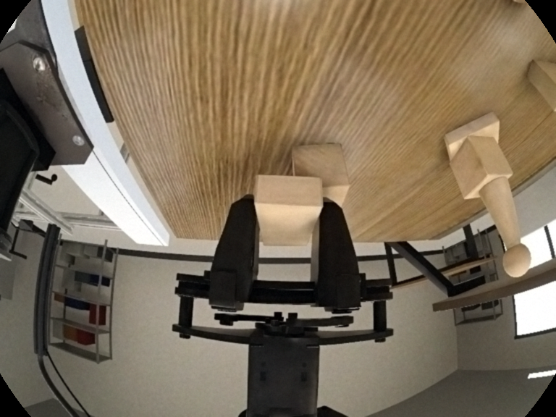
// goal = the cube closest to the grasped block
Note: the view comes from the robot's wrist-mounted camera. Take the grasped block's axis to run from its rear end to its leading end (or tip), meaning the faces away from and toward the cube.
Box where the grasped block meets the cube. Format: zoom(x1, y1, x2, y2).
zoom(170, 70, 400, 300)
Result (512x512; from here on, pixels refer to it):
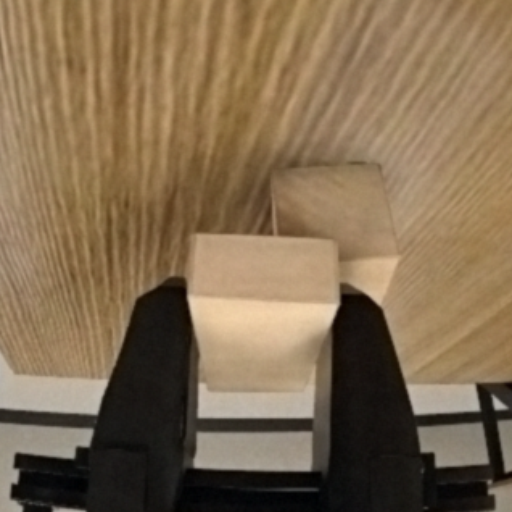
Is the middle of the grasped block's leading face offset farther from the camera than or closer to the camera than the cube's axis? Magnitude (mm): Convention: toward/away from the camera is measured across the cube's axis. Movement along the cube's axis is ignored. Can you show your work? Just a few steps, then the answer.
Leading end at (259, 302), cube at (336, 290)
Gap along the axis ≈ 4.0 mm
Pushed straight on, it lands at (258, 288)
Its miss has a component of 10.6 px closer to the camera
Scale that way ≈ 1.83 px/mm
Offset = 10.6 / 1.83 = 5.8 mm
Final answer: 5.8 mm closer
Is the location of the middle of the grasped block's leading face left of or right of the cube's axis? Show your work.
Leading end at (259, 302), cube at (336, 290)
Gap along the axis ≈ 4.0 mm
Pushed straight on, it lands at (258, 288)
Its miss has a component of 77.5 px left
Scale that way ≈ 3.94 px/mm
Offset = 77.5 / 3.94 = 19.7 mm
Final answer: left
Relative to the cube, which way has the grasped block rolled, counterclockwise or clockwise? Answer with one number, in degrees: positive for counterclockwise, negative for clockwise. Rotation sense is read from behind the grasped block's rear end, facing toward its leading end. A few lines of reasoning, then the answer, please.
Across its leading end, its midline runs from (201, 301) to (316, 304)
Matched to the cube, that would run from (201, 303) to (317, 302)
So it's rolled about 5° clockwise
Final answer: -5
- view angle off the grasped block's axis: 64 deg
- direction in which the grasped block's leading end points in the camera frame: [0.03, -0.90, 0.43]
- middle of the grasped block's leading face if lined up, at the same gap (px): (338, 304)
